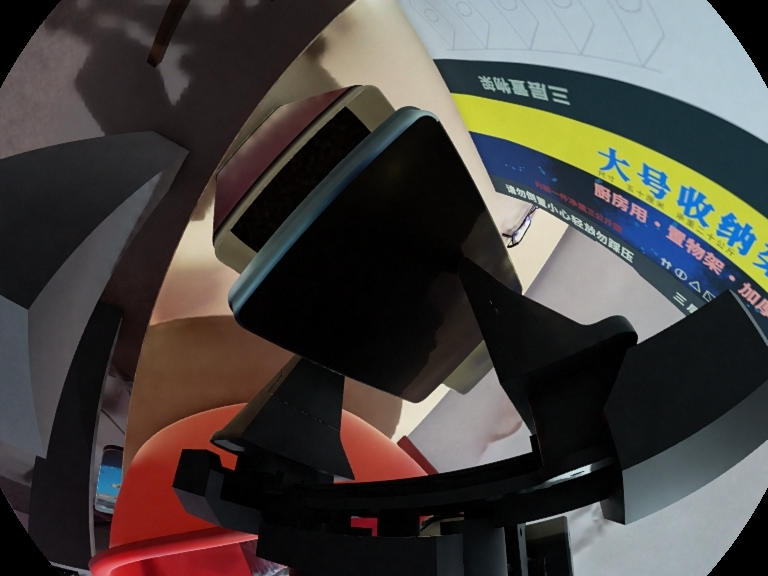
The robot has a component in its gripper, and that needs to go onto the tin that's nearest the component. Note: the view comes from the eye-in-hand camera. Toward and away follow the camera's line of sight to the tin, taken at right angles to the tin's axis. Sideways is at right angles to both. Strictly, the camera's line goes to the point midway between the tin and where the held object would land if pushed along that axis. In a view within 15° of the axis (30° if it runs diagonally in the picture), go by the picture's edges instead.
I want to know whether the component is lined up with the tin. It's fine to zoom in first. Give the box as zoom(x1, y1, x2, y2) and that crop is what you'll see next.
zoom(70, 0, 520, 450)
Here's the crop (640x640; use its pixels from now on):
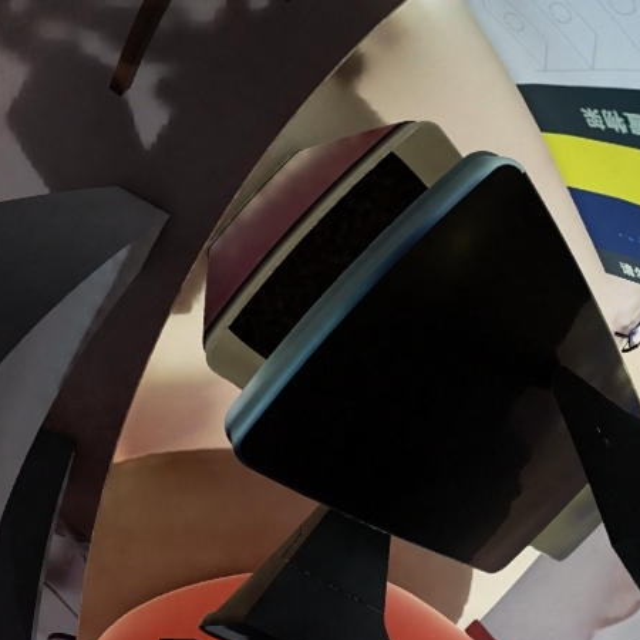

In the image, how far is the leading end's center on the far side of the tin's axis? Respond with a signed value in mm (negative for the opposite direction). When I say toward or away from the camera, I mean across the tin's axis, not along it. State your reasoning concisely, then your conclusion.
Leading end at (485, 413), tin at (444, 357)
Gap along the axis ≈ 19.7 mm
Pushed straight on, it lands at (453, 384)
Its miss has a component of 25.2 px to the far side
Scale that way ≈ 2.31 px/mm
Offset = 25.2 / 2.31 = 10.9 mm
So: 10.9

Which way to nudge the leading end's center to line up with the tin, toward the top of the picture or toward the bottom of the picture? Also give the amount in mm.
Up, 4.9 mm

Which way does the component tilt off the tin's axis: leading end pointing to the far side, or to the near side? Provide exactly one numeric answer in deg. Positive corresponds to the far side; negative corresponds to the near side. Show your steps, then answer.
If it were straight, the component would be seen about 48° from end-on
It's seen about 47° from end-on
Its back end leans 48 - 47 = 1° to the near side, so its leading end points to the far side
So: 1

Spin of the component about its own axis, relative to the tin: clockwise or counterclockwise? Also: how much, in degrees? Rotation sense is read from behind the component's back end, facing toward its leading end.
0°

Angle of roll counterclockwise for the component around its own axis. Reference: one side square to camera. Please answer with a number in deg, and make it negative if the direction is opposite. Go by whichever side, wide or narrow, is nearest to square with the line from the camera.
-1

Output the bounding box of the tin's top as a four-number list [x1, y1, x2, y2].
[194, 109, 593, 513]

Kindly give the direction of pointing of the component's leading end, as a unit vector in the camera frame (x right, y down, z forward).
[-0.47, -0.49, 0.74]

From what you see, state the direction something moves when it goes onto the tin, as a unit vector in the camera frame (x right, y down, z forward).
[-0.49, -0.48, 0.73]

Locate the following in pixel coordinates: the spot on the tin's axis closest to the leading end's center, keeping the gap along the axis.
(477, 383)

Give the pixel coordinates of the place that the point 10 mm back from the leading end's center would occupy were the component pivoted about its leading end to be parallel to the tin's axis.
(504, 429)
